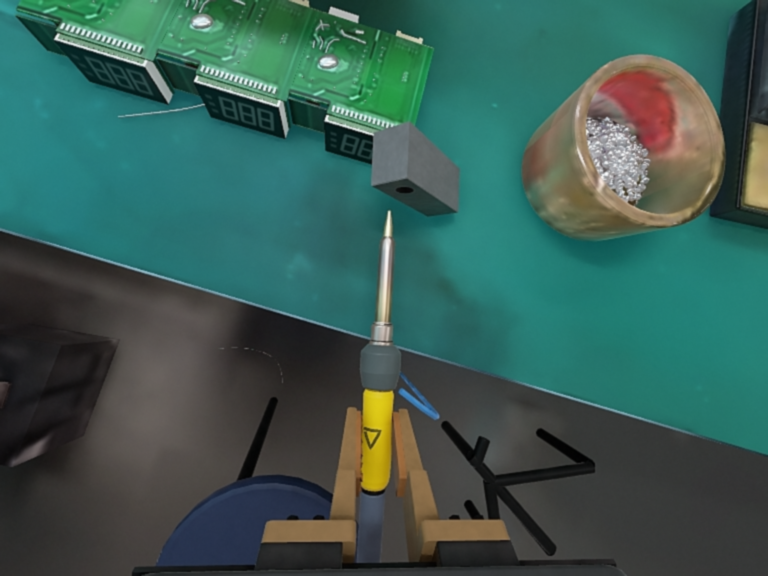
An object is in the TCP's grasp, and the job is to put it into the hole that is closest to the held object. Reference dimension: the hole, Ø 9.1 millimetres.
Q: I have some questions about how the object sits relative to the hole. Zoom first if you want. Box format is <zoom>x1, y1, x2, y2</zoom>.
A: <zoom>330, 170, 430, 270</zoom>
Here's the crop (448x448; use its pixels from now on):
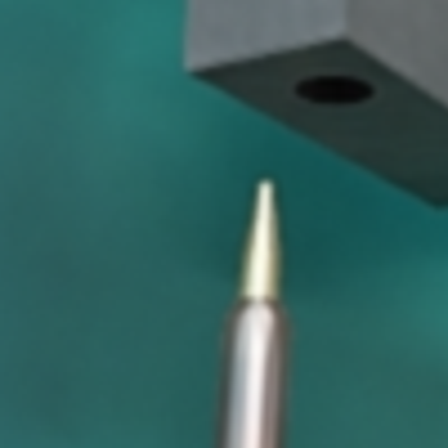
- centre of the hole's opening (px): [334, 90]
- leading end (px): [266, 180]
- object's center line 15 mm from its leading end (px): [258, 312]
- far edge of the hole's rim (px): [332, 104]
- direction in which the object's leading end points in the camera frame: [0.06, -1.00, 0.07]
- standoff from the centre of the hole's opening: 10.5 mm
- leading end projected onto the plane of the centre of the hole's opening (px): [270, 89]
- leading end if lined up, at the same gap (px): [330, 182]
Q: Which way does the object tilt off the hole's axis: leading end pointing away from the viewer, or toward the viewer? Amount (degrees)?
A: 0 degrees
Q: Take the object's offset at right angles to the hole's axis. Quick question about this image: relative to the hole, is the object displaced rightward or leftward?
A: It's displaced leftward.
